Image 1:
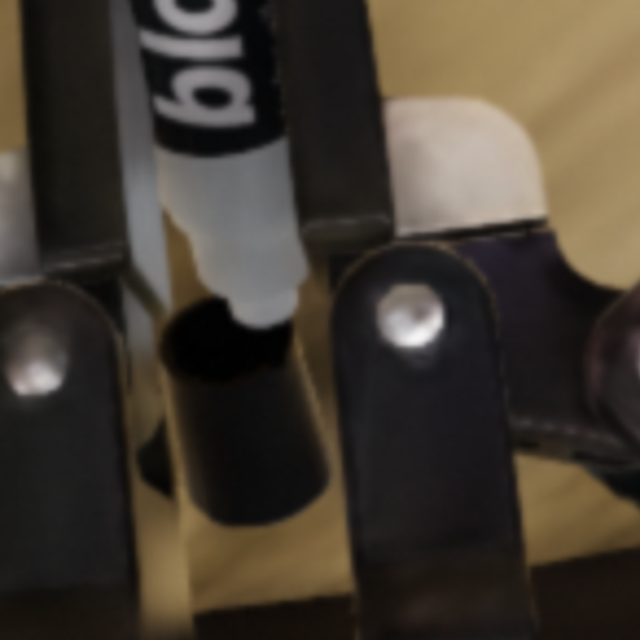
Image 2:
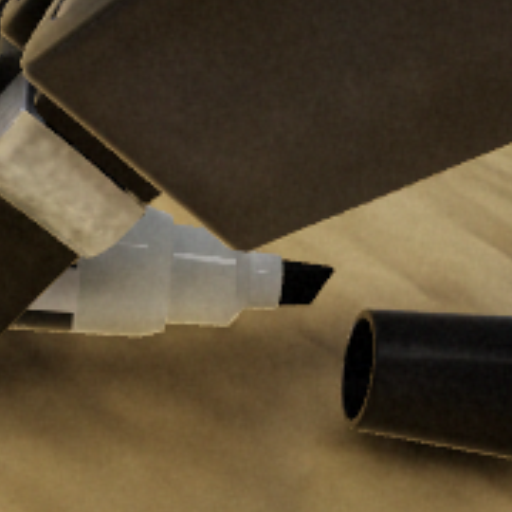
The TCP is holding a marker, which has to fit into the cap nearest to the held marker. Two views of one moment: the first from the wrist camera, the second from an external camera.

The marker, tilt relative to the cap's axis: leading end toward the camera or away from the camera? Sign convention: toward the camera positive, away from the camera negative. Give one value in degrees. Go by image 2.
2

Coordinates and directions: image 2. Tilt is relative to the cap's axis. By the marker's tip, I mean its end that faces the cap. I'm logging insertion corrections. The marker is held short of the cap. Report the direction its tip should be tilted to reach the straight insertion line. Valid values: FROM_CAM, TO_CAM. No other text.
FROM_CAM

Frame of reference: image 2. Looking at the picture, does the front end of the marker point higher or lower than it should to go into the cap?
higher

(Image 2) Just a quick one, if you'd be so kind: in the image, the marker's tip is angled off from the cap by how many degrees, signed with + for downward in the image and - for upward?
-2°
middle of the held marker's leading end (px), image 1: [275, 358]
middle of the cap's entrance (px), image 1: [225, 337]
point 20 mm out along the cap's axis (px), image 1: [194, 205]
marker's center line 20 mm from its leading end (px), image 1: [247, 211]
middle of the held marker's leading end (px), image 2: [331, 279]
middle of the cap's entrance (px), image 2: [357, 368]
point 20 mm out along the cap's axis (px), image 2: [201, 350]
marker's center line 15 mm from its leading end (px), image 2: [213, 270]
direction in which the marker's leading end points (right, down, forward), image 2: [1.00, 0.08, 0.06]
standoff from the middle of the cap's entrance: 4.7 mm
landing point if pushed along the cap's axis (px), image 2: [368, 284]
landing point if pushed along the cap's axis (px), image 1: [281, 388]

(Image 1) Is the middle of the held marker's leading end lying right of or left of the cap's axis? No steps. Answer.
right

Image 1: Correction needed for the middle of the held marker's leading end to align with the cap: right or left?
left

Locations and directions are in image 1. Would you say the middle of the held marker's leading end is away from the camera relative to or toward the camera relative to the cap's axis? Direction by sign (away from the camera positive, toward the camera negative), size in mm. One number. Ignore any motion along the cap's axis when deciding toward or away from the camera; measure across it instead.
-9.6

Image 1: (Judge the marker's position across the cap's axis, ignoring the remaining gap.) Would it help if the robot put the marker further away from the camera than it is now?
Yes
